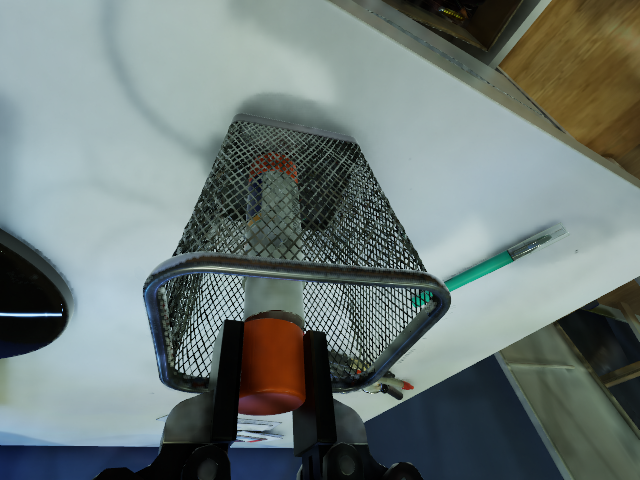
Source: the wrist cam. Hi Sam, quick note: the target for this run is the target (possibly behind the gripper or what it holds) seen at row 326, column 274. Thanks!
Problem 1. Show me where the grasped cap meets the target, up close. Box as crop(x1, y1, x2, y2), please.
crop(200, 290, 330, 420)
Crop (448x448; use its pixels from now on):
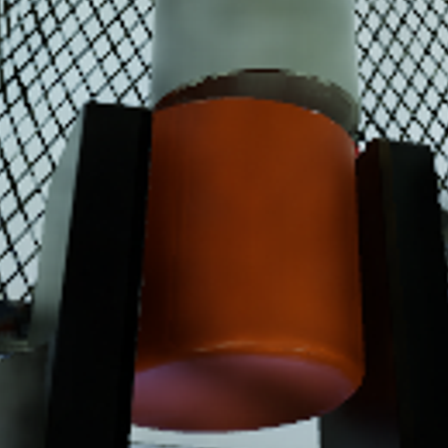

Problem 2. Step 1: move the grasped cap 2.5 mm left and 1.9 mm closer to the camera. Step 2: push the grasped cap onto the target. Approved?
Not yet. That move goes the wrong way. Shift the grasped cap 2.5 mm right and 1.9 mm closer to the camera. Then slide it straight on.
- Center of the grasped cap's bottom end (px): [232, 157]
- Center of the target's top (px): [255, 124]
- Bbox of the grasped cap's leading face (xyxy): [106, 96, 354, 210]
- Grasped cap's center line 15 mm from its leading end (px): [230, 291]
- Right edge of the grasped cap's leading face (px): [354, 154]
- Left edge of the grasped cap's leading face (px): [107, 161]
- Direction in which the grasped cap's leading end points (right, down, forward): [-0.08, -0.74, 0.66]
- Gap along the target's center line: 3.1 mm
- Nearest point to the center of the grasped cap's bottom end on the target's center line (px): [255, 149]
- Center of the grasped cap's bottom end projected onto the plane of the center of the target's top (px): [232, 132]
